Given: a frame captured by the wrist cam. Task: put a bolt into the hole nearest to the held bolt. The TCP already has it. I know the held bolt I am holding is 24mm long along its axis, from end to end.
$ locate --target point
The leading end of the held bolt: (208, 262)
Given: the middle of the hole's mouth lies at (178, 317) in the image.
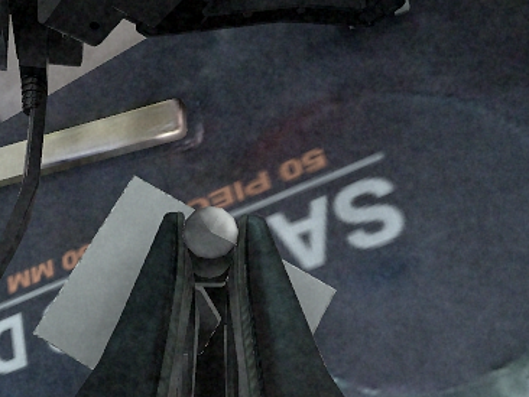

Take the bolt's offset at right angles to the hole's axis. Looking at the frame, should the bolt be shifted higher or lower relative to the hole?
Lower
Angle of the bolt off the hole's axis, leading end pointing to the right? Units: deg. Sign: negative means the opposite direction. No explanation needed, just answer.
0
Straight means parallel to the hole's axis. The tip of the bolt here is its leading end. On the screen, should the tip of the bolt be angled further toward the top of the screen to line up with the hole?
Yes
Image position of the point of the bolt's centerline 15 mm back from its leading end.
(210, 245)
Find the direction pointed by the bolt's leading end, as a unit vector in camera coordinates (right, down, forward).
[-0.02, 0.20, 0.98]
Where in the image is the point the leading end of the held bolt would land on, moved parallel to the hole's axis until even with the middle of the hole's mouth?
(208, 264)
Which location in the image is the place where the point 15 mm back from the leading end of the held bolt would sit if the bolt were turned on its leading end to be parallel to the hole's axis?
(209, 247)
